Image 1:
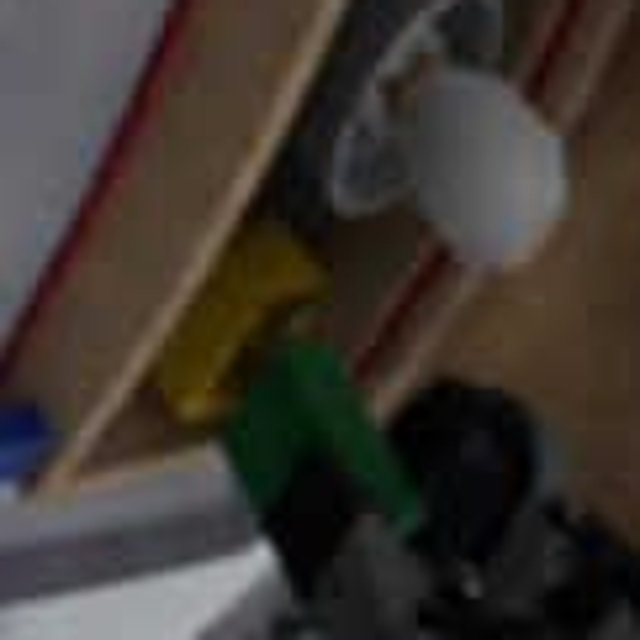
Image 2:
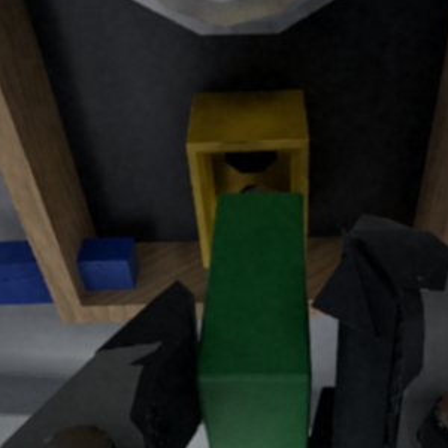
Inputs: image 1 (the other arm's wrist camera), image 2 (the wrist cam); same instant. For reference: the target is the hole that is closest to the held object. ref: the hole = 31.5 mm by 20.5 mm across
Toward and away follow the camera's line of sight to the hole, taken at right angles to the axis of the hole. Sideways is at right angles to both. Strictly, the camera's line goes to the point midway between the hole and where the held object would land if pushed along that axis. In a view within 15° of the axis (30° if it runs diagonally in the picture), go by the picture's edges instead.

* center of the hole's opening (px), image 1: (255, 353)
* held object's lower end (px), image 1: (258, 362)
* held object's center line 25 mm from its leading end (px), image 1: (307, 446)
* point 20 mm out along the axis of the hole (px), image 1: (296, 420)
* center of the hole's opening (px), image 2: (251, 210)
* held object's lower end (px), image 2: (262, 219)
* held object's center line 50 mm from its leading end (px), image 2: (256, 394)
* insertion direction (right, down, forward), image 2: [-0.01, -0.70, 0.72]
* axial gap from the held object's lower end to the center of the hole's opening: 1 mm
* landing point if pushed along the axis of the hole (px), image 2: (262, 217)
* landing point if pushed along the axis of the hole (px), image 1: (256, 359)
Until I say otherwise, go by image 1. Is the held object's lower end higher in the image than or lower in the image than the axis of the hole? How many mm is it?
0 mm
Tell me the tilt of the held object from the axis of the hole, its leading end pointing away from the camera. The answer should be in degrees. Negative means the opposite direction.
1
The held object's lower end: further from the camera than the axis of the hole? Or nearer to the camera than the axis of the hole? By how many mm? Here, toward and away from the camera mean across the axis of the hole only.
further, 3 mm
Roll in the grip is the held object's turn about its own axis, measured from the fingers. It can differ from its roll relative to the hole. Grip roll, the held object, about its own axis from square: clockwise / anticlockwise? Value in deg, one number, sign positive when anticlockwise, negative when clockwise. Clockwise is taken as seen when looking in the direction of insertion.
0
